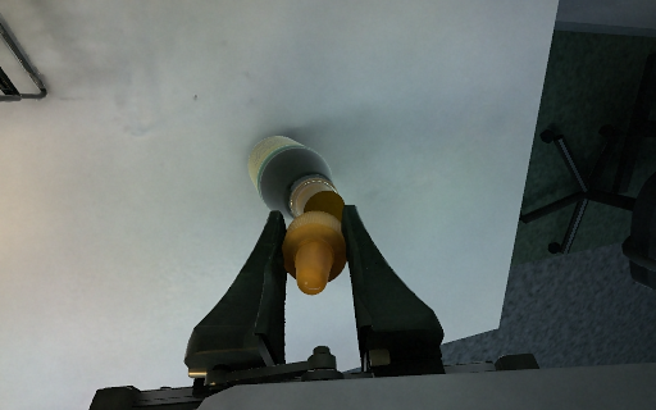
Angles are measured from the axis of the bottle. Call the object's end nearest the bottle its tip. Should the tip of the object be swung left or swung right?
It should be swung left.
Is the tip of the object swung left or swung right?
It's swung right.
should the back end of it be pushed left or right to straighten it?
right
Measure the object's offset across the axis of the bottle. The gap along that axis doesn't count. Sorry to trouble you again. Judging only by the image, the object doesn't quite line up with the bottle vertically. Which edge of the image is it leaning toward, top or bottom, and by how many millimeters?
Bottom, 6.9 mm
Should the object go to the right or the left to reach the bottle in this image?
The right
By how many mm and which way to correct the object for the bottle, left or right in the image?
11.4 mm right
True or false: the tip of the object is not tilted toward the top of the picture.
True
